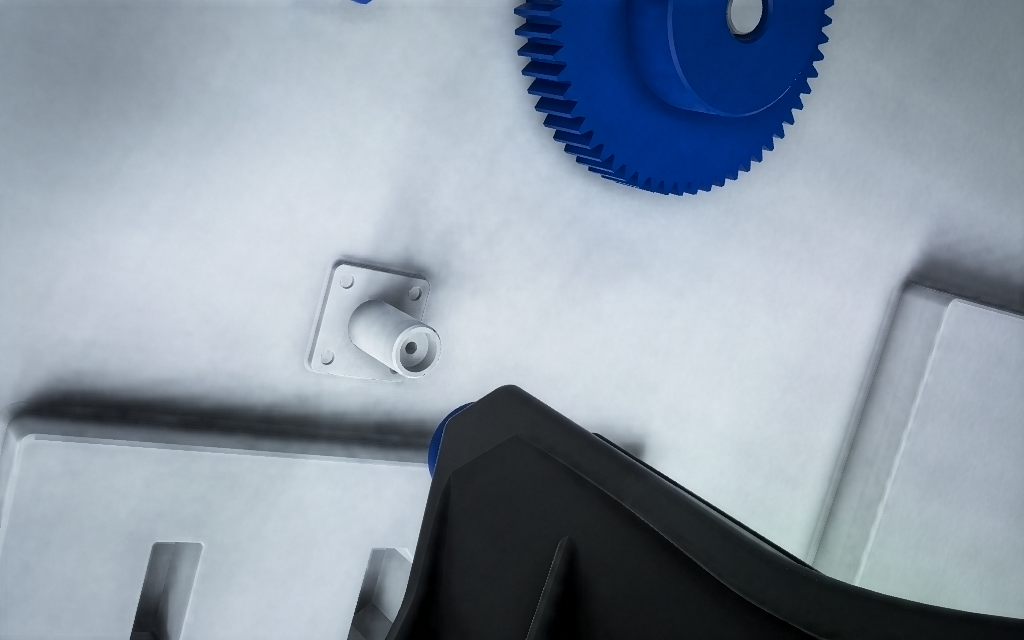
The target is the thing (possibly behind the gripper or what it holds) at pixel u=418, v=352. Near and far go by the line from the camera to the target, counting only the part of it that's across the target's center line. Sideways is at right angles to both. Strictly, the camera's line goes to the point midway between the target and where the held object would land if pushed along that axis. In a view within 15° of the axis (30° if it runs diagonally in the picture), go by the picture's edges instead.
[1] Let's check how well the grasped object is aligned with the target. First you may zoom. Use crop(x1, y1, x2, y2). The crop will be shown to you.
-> crop(290, 270, 580, 560)
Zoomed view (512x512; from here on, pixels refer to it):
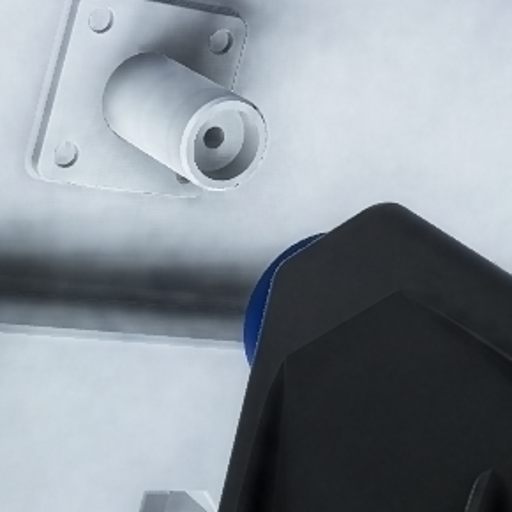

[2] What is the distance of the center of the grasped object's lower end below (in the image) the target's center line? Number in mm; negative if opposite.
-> 7.7

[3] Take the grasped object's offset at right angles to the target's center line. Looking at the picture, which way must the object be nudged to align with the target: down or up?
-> Up

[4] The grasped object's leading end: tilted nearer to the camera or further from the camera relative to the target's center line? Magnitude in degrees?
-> Further, 6°

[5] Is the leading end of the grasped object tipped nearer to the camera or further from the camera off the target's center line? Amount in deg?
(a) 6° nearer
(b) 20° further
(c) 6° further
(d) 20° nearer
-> c

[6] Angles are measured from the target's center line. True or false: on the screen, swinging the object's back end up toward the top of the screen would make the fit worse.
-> True

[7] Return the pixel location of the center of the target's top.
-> (226, 145)

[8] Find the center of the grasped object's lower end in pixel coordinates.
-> (323, 319)

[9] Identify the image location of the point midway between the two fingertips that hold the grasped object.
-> (410, 274)

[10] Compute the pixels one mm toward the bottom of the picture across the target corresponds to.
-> 12.0

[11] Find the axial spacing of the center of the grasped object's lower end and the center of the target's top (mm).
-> 18.3 mm

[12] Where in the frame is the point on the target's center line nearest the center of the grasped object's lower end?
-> (343, 213)

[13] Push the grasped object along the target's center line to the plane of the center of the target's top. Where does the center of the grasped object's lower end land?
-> (209, 242)
